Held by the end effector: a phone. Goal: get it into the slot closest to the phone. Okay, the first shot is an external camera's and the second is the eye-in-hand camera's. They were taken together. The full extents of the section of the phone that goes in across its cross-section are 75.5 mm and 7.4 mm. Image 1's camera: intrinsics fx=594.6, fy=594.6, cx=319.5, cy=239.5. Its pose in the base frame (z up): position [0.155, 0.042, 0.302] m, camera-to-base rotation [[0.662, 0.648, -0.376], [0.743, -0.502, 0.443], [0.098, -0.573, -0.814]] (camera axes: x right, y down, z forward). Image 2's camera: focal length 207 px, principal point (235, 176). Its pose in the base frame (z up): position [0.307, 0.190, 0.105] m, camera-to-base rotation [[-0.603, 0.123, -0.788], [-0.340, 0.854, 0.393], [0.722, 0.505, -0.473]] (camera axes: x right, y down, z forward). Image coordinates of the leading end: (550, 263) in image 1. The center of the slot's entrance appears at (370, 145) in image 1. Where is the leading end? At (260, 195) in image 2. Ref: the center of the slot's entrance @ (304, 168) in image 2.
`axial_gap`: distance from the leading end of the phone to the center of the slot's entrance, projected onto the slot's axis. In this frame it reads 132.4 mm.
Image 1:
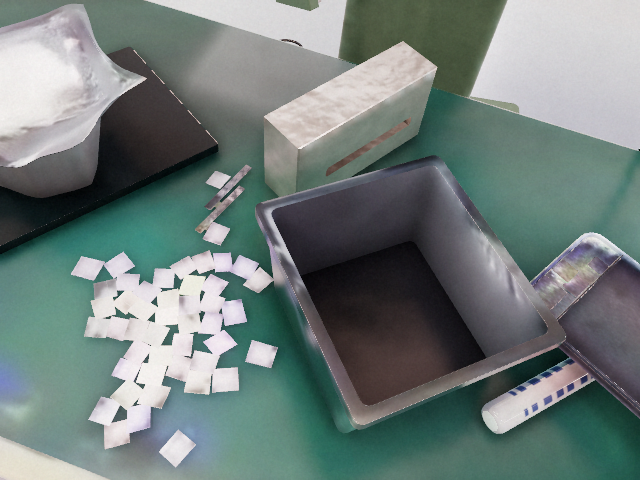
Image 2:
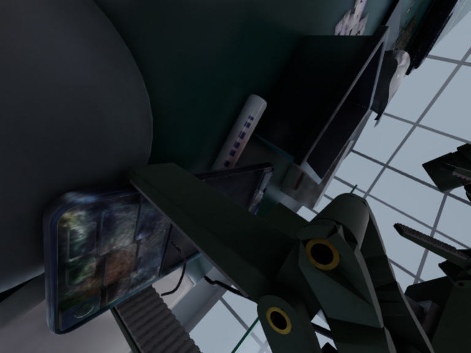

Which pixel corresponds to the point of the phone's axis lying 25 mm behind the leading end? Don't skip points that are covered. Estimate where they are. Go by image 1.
(587, 293)
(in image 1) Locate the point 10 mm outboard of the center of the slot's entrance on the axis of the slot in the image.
(380, 155)
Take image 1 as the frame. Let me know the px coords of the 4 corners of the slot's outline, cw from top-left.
(326, 168), (412, 116), (409, 124), (325, 177)
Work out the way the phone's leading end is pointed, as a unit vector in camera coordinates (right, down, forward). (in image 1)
[-0.66, -0.64, 0.39]
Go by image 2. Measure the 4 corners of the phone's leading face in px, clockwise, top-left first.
(269, 165), (275, 168), (252, 222), (247, 219)
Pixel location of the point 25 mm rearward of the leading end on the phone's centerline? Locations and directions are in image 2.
(247, 200)
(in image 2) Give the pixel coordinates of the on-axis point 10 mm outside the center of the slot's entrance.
(302, 169)
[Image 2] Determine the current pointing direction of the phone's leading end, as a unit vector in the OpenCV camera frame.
[0.59, -0.12, 0.80]
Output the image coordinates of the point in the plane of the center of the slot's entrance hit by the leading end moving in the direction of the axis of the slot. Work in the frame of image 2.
(303, 180)
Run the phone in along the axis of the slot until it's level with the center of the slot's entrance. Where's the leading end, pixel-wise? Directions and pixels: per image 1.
(389, 127)
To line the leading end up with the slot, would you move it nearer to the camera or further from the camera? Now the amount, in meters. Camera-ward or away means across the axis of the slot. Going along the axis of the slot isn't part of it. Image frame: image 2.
0.007 m nearer
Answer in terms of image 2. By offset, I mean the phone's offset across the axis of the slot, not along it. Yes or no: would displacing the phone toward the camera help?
Yes
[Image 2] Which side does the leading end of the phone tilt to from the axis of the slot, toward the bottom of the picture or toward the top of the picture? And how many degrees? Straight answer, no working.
1.0 deg up
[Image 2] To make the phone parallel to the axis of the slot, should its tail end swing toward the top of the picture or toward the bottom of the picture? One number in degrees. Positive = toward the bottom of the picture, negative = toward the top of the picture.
-1.0
